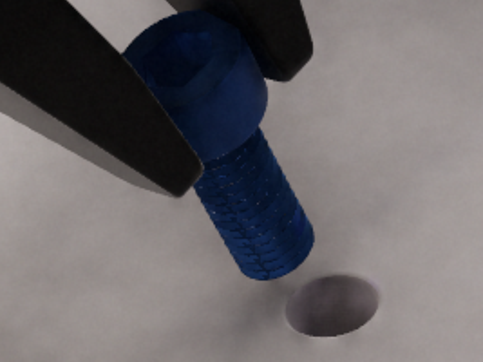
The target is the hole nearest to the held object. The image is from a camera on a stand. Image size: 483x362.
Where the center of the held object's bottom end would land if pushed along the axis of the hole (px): [284, 283]
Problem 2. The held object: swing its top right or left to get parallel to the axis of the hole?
Right
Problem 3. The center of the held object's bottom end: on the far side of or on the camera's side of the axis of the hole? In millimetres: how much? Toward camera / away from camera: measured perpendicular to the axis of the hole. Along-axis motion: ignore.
5 mm to the far side
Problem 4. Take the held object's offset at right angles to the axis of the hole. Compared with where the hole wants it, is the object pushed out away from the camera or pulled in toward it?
Pushed out
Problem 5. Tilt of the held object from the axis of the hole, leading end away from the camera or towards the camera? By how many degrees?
8° away
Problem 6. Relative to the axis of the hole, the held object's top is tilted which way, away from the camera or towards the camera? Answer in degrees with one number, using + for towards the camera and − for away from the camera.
8
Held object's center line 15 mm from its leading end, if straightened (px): [251, 128]
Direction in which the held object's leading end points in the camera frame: [0.37, 0.64, 0.67]
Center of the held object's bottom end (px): [276, 249]
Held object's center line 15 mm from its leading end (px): [224, 150]
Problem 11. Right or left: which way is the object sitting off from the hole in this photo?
left
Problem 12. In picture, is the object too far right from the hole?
No
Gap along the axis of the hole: 4 mm
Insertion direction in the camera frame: [0.20, 0.78, 0.59]
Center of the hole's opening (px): [331, 304]
